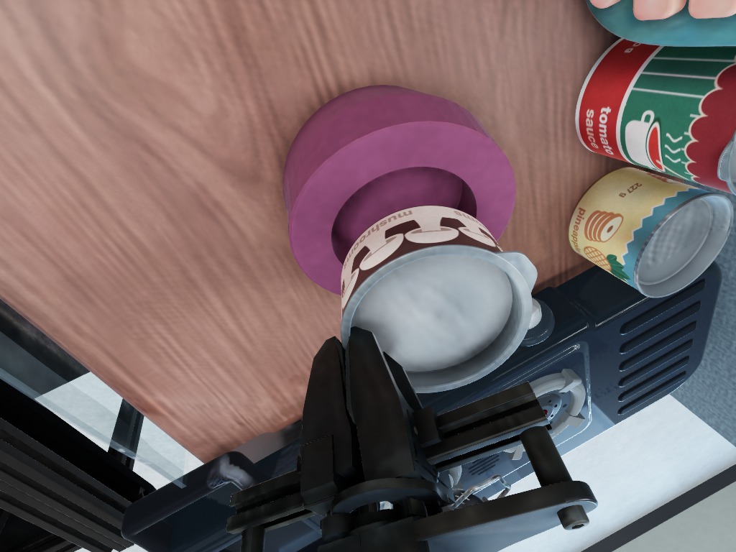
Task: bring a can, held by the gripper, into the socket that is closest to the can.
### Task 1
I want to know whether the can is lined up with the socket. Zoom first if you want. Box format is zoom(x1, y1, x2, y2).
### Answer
zoom(270, 120, 550, 400)
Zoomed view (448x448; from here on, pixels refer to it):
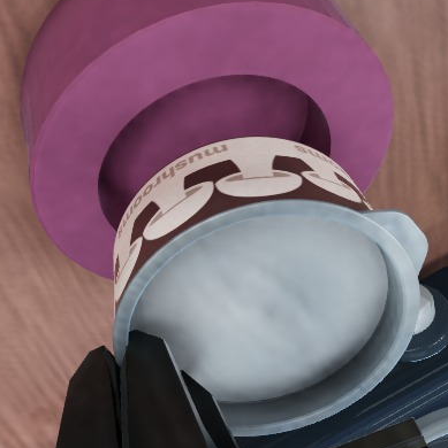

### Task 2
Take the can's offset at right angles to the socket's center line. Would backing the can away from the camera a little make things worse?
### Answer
Yes

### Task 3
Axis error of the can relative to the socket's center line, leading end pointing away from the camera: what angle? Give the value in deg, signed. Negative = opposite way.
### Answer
16

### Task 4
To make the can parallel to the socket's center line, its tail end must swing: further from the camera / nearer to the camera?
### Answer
further

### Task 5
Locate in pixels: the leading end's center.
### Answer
[240, 252]

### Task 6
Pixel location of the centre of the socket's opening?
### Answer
[215, 178]

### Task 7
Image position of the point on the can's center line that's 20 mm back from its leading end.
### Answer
[256, 300]

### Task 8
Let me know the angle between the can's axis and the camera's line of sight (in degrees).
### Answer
36

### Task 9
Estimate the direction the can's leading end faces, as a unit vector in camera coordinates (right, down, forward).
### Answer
[-0.08, -0.56, 0.83]

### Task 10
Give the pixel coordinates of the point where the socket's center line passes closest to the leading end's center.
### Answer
[241, 248]

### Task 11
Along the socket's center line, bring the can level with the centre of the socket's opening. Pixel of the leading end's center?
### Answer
[214, 182]
